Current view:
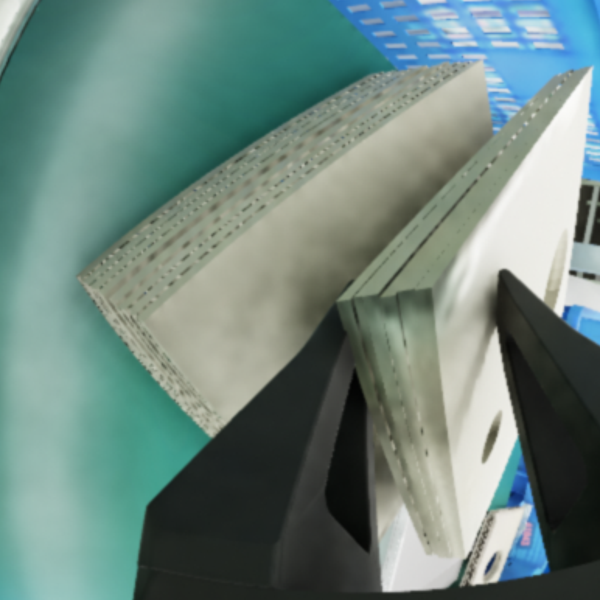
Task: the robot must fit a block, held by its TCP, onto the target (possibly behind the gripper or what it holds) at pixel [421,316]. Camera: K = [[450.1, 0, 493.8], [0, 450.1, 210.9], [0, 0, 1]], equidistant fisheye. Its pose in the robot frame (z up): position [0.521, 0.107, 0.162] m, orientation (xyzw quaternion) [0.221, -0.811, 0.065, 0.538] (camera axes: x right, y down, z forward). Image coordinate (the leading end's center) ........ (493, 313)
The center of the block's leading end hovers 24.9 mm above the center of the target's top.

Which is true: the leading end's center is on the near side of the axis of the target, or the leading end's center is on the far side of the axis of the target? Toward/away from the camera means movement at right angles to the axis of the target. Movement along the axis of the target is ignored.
far side
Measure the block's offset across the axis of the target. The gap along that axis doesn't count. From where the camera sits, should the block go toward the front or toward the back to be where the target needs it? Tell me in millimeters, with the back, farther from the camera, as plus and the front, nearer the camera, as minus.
-14.7 mm
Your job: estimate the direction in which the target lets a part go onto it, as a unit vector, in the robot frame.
[0.00, 0.00, -1.00]
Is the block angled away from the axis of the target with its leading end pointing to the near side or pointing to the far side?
near side
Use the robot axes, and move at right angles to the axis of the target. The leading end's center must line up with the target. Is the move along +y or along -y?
+y
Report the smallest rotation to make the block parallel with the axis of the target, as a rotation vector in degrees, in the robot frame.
[0, 8, 0]
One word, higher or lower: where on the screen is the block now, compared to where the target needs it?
higher
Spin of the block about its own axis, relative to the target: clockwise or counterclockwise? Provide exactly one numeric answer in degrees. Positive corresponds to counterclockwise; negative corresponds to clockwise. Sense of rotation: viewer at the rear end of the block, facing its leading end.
-5
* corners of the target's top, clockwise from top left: (141, 322), (483, 58), (518, 307), (375, 549)
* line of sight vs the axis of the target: 59°
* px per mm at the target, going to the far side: 1.2
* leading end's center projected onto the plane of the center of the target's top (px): (443, 300)
